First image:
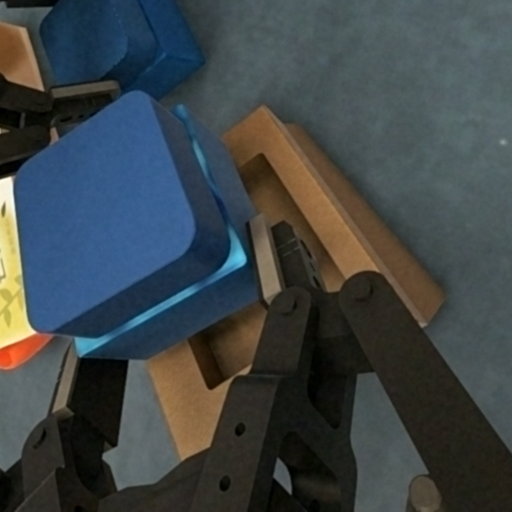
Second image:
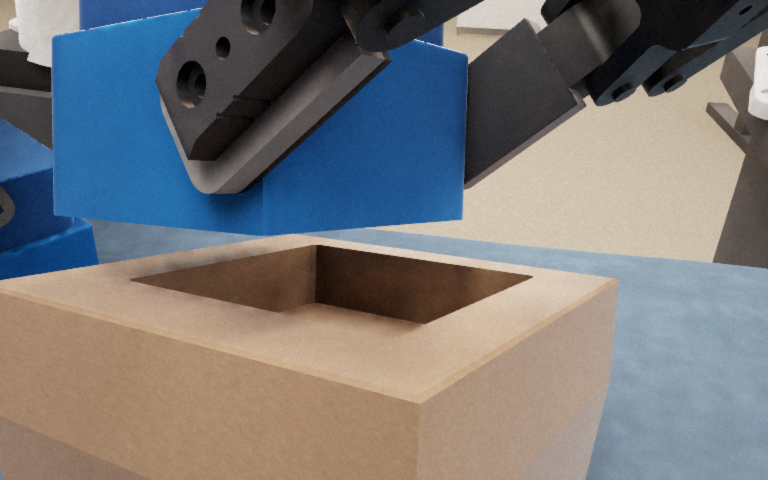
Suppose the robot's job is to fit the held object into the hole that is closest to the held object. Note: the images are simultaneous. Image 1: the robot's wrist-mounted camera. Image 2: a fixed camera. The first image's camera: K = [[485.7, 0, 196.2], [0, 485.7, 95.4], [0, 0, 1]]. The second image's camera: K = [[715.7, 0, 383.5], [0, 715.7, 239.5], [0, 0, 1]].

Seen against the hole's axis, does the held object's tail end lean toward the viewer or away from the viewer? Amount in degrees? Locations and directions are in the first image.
0 deg
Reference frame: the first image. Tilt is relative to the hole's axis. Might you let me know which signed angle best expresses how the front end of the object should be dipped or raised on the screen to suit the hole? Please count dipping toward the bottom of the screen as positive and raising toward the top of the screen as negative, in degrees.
-3°
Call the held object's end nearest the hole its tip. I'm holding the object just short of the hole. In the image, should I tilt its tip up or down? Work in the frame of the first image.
Up
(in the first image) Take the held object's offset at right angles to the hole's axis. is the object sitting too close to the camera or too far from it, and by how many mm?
too far from the camera, 17 mm
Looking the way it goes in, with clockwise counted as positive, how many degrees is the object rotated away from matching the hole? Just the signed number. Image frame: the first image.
+5
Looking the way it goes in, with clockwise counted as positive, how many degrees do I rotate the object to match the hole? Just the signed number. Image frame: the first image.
-5
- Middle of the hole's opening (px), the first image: [237, 262]
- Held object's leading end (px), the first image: [186, 243]
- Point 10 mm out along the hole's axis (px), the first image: [226, 259]
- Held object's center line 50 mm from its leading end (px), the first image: [109, 209]
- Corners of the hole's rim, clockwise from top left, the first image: [145, 237], [261, 150], [356, 295], [208, 392]
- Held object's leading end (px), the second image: [266, 217]
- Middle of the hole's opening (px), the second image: [344, 277]
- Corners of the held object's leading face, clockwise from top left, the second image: [50, 215], [268, 206], [465, 219], [262, 236]
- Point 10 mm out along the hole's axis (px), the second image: [345, 233]
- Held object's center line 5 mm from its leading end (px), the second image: [266, 194]
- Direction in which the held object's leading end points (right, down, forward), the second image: [-0.02, 1.00, 0.10]
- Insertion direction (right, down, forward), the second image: [-0.04, 0.99, 0.15]
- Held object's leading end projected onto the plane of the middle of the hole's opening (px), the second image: [265, 276]
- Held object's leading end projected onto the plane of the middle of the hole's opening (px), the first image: [201, 248]
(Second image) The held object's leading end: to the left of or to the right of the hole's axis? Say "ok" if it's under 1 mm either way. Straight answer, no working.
Left
